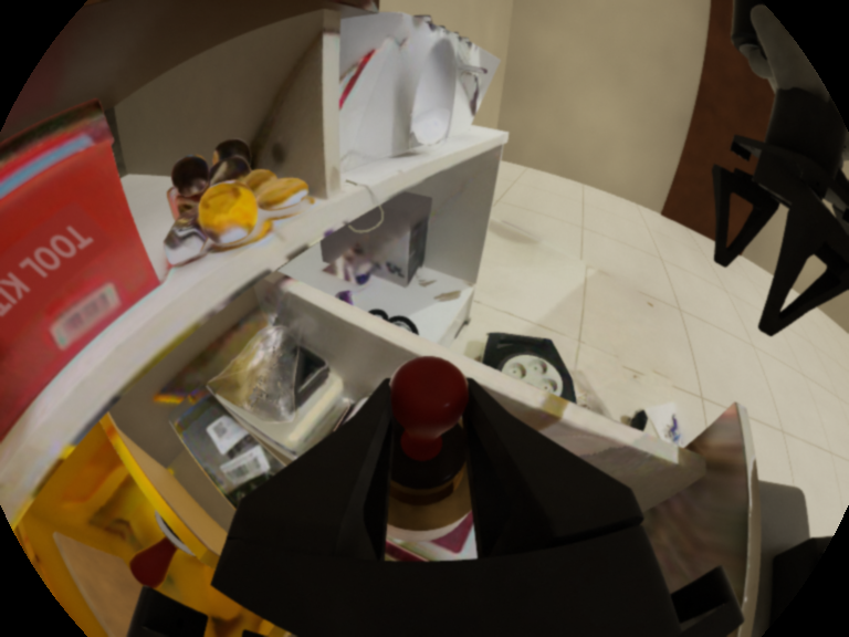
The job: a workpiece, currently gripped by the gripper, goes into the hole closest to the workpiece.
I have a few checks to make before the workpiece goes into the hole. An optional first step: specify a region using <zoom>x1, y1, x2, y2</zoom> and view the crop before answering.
<zoom>280, 350, 510, 580</zoom>
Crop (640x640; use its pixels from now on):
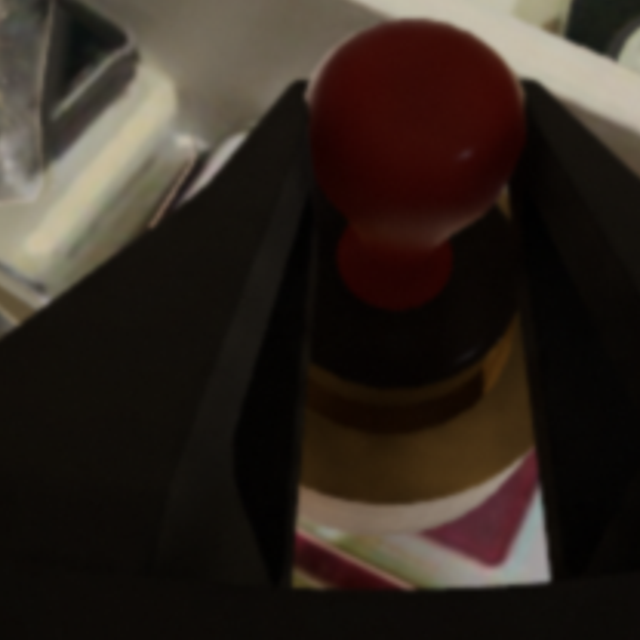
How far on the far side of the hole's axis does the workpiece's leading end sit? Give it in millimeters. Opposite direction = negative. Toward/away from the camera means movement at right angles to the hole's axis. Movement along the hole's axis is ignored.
2.6
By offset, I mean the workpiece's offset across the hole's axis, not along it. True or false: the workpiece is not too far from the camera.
False
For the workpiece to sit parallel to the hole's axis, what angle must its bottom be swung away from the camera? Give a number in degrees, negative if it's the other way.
-4
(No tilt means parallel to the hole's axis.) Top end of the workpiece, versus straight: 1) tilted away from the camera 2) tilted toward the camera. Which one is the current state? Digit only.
2
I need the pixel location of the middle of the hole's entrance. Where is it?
(387, 314)
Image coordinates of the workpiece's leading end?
(389, 290)
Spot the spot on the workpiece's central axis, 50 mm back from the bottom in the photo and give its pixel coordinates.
(409, 163)
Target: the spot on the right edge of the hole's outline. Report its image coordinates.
(514, 329)
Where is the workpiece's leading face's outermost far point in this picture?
(404, 185)
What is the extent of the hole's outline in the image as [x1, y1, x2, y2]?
[259, 206, 514, 434]
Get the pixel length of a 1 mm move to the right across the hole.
5.5
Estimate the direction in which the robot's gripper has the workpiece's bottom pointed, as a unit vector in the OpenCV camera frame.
[-0.06, 0.70, 0.72]
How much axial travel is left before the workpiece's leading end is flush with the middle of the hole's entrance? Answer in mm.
5.2 mm
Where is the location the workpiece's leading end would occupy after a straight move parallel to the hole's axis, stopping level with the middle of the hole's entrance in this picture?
(388, 301)
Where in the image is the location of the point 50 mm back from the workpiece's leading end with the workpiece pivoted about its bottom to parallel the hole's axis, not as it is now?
(410, 142)
